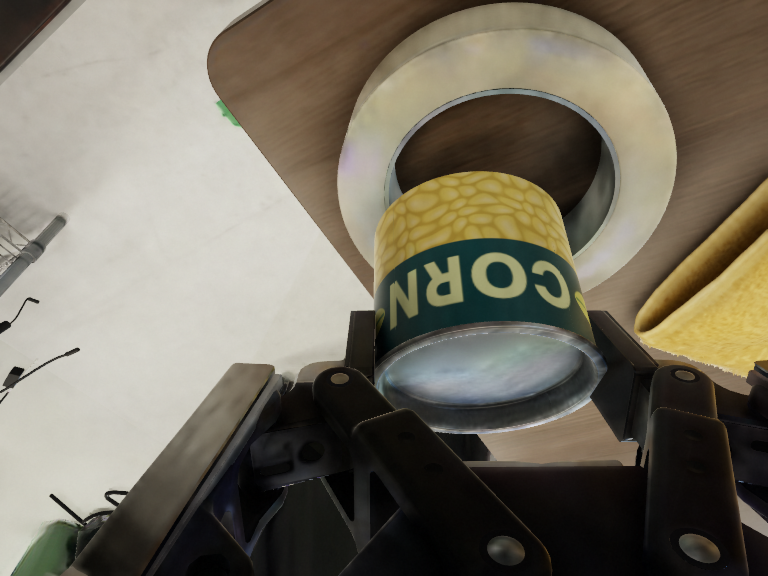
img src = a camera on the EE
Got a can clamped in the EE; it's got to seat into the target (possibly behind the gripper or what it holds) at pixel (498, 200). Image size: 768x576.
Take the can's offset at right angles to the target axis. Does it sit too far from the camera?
Yes.
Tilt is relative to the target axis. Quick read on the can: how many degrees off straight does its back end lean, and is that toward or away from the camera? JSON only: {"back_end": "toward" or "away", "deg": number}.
{"back_end": "away", "deg": 12}
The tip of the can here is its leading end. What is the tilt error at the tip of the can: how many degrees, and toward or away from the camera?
12° toward the camera
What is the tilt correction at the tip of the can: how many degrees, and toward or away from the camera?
12° away from the camera
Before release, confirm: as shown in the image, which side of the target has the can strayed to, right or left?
Left
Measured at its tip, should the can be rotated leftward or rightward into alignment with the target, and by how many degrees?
Rightward, 4°
